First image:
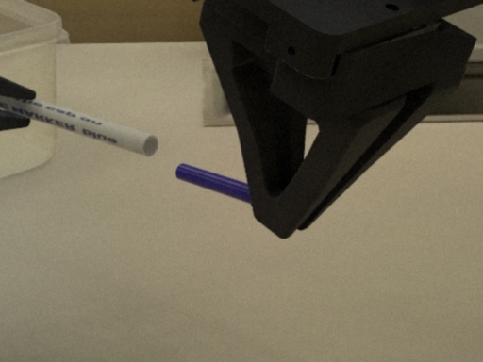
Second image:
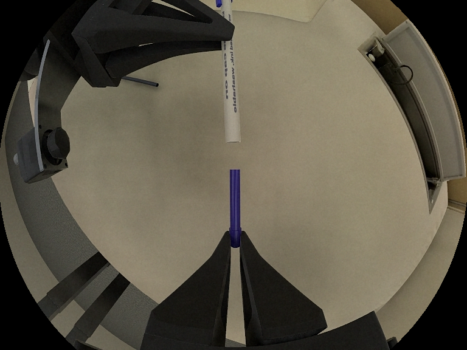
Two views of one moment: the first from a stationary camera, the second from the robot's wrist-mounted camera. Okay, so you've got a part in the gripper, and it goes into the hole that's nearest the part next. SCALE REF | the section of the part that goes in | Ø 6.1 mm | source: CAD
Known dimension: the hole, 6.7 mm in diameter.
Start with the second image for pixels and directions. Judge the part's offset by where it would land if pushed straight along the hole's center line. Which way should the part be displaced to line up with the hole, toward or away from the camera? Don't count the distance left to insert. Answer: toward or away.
toward
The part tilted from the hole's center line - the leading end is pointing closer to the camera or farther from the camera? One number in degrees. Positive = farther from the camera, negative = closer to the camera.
1
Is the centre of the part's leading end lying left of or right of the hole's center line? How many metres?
0.0002 m right
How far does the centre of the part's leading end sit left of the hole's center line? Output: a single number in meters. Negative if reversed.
-0.0002
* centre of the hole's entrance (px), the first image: (150, 146)
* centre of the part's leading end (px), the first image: (181, 171)
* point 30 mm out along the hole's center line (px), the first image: (211, 165)
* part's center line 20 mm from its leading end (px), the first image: (222, 184)
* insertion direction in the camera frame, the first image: [-0.76, -0.24, 0.60]
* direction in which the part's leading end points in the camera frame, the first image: [-0.73, -0.23, 0.64]
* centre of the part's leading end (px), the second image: (234, 169)
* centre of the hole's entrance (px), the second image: (233, 142)
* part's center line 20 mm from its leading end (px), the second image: (235, 203)
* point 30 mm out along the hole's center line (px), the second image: (235, 197)
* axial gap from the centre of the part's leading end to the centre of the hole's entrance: 0.0151 m
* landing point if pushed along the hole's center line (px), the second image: (233, 143)
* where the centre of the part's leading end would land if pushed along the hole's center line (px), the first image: (151, 161)
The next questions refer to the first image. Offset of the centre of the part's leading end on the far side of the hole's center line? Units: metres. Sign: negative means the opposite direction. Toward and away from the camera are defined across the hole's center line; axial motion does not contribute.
0.0032
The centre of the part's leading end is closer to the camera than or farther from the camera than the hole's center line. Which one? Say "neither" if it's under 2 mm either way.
farther
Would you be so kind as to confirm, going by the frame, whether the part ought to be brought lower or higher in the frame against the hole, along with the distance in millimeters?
Higher, 5.3 mm
